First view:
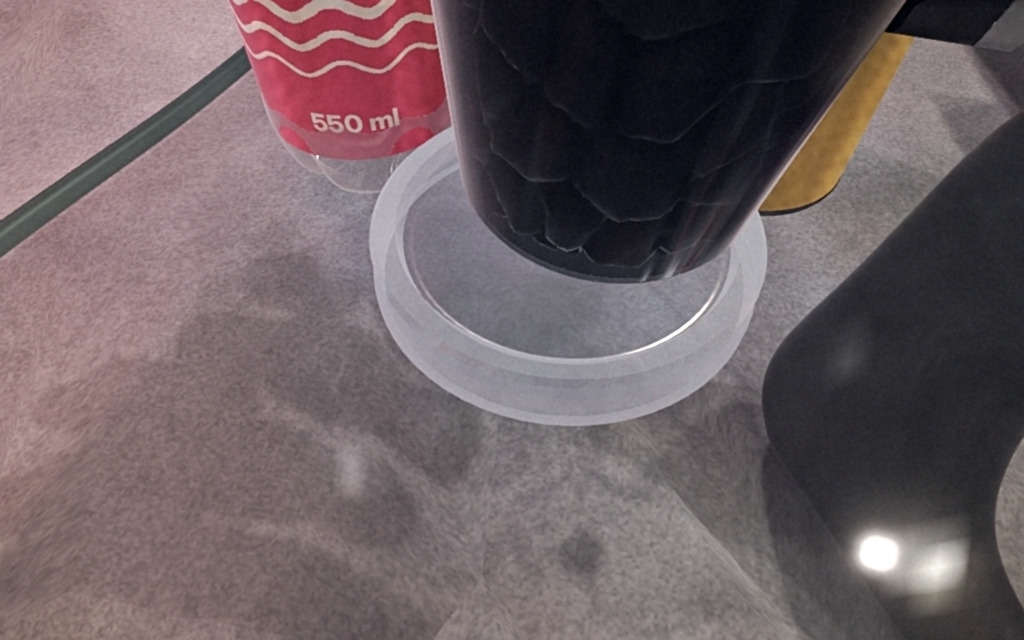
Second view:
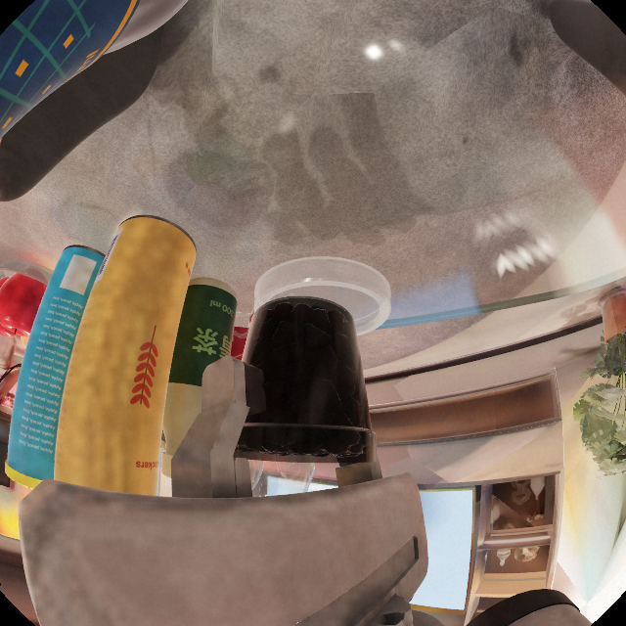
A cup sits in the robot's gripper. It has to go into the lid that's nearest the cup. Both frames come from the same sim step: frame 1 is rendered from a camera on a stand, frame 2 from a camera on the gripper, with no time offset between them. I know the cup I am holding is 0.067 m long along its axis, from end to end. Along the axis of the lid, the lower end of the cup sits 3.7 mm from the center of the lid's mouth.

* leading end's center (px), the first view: (604, 173)
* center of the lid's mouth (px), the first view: (566, 216)
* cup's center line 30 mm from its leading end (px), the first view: (641, 9)
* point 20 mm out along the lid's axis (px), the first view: (576, 118)
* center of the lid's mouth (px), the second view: (322, 316)
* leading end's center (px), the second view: (303, 322)
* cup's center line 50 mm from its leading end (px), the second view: (299, 424)
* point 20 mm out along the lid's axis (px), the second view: (322, 354)
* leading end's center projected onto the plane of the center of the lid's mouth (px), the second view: (303, 316)
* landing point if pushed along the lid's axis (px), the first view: (602, 189)
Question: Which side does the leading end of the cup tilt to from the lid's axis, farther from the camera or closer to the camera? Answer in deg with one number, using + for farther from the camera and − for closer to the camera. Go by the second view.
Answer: 4
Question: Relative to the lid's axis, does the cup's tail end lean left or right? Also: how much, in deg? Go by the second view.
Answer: 0 degrees
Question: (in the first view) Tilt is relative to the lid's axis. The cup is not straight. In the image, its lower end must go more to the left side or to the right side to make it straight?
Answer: right
